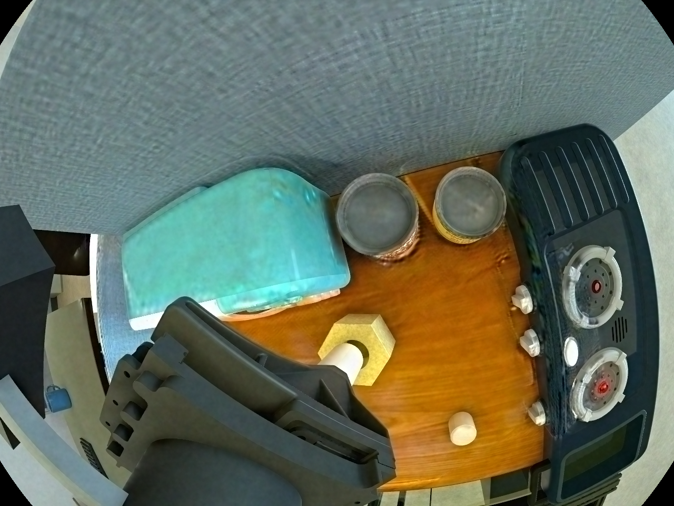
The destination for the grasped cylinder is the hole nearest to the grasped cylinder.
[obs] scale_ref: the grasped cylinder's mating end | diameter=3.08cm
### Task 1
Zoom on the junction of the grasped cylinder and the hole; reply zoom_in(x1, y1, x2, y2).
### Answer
zoom_in(300, 300, 400, 400)
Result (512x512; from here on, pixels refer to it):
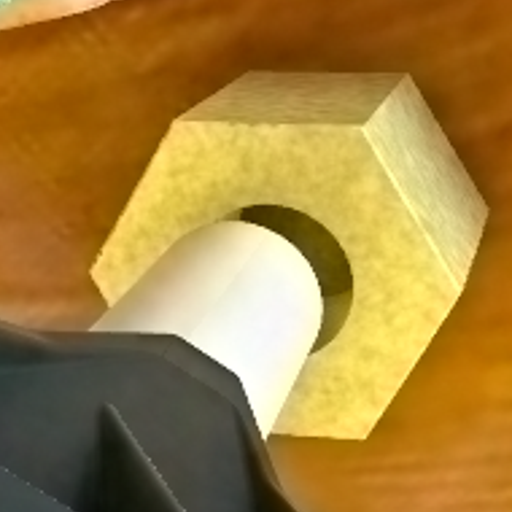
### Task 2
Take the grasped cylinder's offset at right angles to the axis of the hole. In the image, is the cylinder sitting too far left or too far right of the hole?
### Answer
Left
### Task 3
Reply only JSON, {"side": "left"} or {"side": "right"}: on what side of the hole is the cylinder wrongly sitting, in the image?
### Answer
{"side": "left"}
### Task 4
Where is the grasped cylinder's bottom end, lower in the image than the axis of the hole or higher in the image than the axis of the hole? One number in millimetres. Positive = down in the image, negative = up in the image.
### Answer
-1.3
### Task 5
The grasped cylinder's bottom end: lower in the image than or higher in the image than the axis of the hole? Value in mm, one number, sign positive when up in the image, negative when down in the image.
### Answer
1.3
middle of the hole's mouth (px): [268, 285]
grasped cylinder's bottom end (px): [236, 302]
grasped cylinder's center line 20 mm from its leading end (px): [207, 341]
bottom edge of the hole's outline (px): [267, 363]
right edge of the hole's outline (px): [353, 291]
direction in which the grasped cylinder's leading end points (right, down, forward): [0.27, 0.04, 0.96]
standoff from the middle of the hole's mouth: 14.2 mm
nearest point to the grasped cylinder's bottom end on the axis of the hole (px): [248, 310]
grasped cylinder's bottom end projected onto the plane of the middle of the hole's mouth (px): [257, 277]
